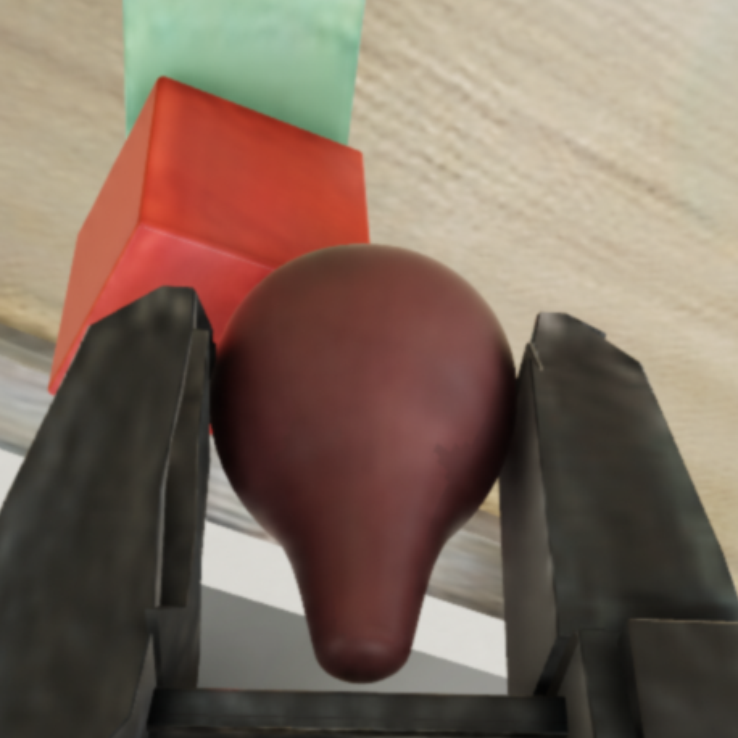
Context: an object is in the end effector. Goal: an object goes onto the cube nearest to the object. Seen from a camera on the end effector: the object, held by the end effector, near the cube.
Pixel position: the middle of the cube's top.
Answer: (210, 347)
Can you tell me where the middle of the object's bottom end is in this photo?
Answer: (365, 336)
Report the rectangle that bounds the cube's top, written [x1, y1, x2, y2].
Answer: [44, 217, 381, 456]
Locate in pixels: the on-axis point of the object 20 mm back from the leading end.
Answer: (363, 479)
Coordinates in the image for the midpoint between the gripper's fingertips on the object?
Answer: (365, 363)
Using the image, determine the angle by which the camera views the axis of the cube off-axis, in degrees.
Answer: 45
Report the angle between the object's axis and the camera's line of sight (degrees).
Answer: 45
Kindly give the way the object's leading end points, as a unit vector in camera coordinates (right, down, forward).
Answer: [-0.05, -0.65, 0.76]
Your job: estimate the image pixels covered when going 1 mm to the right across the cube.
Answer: 8.7
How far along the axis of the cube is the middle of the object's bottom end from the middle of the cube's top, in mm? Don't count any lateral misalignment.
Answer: 6 mm
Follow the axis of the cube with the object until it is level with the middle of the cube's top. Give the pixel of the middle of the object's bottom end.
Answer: (362, 299)
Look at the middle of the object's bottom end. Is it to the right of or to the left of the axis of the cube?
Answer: right
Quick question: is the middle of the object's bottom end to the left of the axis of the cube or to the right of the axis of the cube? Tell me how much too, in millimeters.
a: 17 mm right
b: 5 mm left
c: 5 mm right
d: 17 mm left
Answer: a
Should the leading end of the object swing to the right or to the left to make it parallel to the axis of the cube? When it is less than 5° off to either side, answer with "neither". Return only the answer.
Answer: neither
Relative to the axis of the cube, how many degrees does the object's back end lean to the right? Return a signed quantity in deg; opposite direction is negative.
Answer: -3
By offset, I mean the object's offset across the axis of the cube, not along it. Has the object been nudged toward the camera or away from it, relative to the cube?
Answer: Toward it
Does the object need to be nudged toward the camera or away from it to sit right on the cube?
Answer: Away from it
